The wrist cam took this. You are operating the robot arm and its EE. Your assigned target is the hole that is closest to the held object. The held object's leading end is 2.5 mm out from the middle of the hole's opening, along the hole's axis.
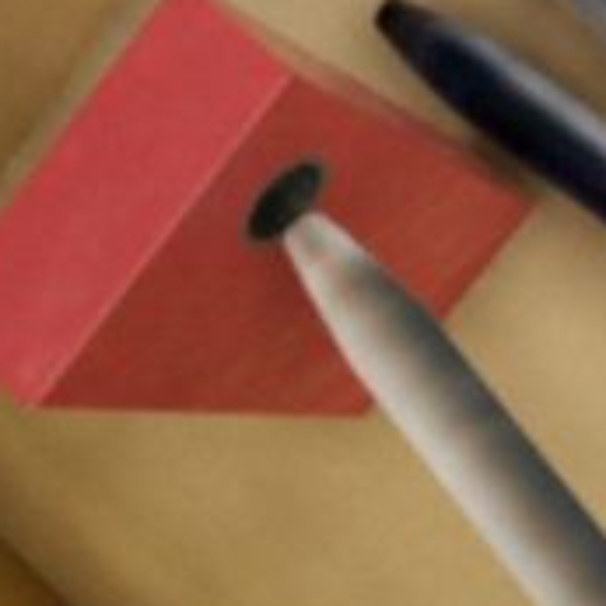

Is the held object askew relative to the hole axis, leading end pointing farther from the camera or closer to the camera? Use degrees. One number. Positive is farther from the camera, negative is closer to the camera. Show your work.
If it were straight, the held object would be seen about 67° from end-on
It's seen about 60° from end-on
Its rear end leans 67 - 60 = 7° closer to the camera, so its leading end points farther from the camera
Final answer: 7
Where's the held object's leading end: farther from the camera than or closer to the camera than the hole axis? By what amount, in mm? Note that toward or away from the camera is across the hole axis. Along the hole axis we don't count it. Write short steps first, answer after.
Leading end at (304, 230), hole at (285, 202)
Gap along the axis ≈ 2.5 mm
Pushed straight in, it lands at (289, 216)
Its miss has a component of 13.0 px farther from the camera
Scale that way ≈ 3.7 px/mm
Offset = 13.0 / 3.7 = 3.5 mm
Final answer: Farther, 3.5 mm
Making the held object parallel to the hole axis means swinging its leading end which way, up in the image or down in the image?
Down
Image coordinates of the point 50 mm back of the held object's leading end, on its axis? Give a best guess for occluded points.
(560, 556)
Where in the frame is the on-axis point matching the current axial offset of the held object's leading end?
(301, 216)
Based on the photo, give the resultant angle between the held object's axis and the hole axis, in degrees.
12°
